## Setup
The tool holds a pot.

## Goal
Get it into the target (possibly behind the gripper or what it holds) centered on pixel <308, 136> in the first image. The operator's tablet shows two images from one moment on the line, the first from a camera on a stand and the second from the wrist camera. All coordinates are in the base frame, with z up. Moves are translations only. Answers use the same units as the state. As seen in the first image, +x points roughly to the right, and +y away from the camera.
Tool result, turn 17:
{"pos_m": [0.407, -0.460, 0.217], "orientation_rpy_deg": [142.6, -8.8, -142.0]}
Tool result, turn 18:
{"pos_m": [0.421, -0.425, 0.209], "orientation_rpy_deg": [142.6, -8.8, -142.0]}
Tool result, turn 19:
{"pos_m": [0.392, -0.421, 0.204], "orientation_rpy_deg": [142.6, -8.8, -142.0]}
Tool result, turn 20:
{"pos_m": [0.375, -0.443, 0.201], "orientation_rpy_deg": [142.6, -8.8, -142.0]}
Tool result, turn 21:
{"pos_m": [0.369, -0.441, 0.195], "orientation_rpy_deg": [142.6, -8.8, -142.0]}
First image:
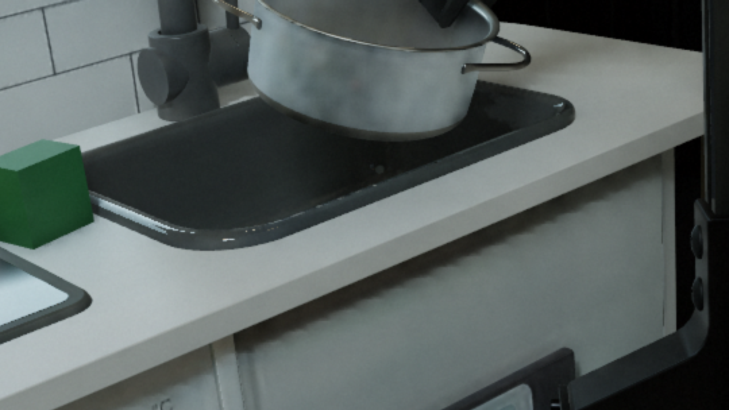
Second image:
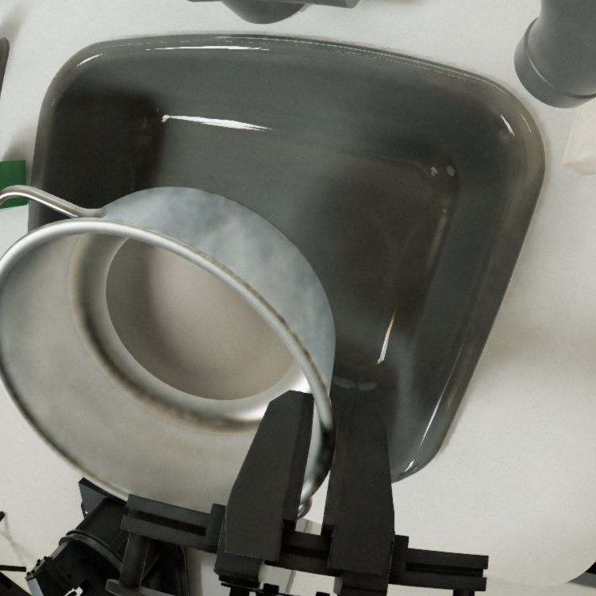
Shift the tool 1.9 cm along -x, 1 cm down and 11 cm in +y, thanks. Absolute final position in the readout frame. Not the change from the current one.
[0.350, -0.331, 0.185]
